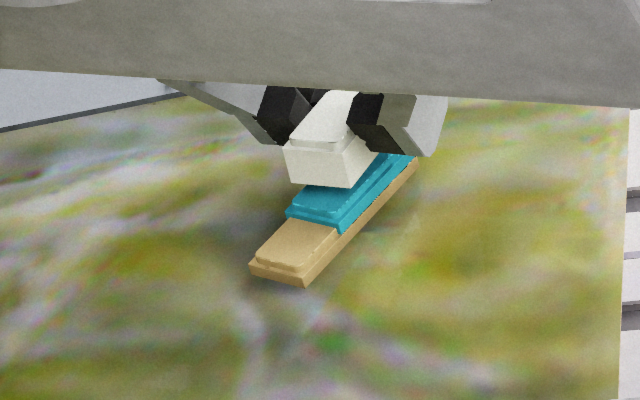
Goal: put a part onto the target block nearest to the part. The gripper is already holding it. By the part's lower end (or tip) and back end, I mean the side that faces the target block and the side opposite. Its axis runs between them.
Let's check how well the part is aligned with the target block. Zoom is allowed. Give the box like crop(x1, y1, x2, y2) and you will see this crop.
crop(250, 90, 460, 300)
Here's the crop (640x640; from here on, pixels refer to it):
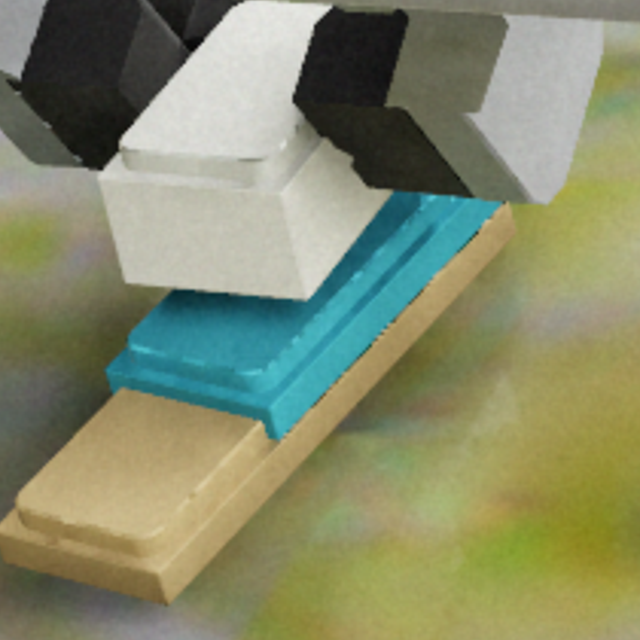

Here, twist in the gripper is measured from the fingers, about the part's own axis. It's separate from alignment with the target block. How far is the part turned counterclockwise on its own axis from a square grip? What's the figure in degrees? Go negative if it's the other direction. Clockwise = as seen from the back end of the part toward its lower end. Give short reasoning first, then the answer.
Across its lower end, its midline runs from (195, 198) to (377, 214)
Square in the fingers, that would run from (195, 198) to (377, 213)
So it's rolled about 0°
So: 0

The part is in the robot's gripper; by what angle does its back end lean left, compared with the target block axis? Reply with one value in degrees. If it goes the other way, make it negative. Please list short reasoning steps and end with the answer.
Lower end at (285, 206)
10 mm back along its center line: (258, 94)
If it were straight, that would be at (255, 98)
The difference has a component of 4.0 px right
At about 13.35 px/mm, that's 4.0 / 13.35 = 0.3 mm
Its back end leans asin(0.3 / 10) = 2° that way, so its lower end points left
So: -2

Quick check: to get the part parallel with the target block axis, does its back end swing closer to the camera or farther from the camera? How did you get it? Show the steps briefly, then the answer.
If it were straight, the part would be seen about 57° from end-on
It's seen about 59° from end-on
Its back end leans 59 - 57 = 2° farther from the camera, so its lower end points closer to the camera
So: closer

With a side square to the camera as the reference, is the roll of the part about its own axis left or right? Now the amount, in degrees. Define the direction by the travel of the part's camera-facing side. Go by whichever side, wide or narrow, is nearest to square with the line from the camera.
left, 34°

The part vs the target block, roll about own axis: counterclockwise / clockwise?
counterclockwise

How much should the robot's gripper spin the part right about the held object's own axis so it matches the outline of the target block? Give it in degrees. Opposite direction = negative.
-9

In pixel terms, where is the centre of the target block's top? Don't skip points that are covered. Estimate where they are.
(297, 246)

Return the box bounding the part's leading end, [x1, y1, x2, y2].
[124, 115, 443, 301]

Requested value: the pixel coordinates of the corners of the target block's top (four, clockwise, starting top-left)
(332, 121), (477, 150), (260, 378), (114, 344)

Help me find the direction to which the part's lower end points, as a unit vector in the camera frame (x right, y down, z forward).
[0.21, 0.83, 0.52]

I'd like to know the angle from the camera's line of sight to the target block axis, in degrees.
56°

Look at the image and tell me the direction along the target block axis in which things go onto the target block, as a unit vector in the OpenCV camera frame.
[0.23, 0.79, 0.56]

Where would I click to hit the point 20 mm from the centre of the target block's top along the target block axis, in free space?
(236, 30)

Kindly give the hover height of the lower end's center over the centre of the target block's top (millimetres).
3.8 mm

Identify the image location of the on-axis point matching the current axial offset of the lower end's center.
(286, 205)

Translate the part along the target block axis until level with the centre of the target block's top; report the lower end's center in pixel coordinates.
(296, 246)

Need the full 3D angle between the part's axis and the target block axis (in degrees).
3°
